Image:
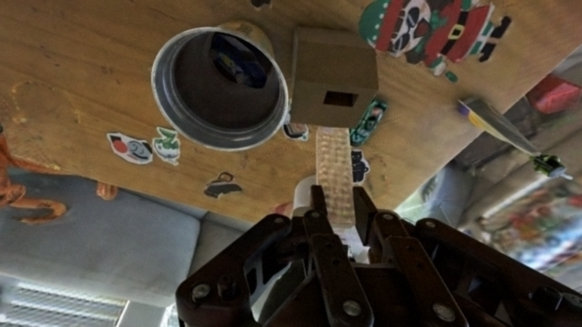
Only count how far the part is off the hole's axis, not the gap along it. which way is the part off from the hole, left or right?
left
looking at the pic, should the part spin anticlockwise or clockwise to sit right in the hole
clockwise
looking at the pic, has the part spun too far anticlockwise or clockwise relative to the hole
anticlockwise
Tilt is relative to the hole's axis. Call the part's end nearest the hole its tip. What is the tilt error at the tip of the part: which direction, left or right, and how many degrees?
Left, 2°
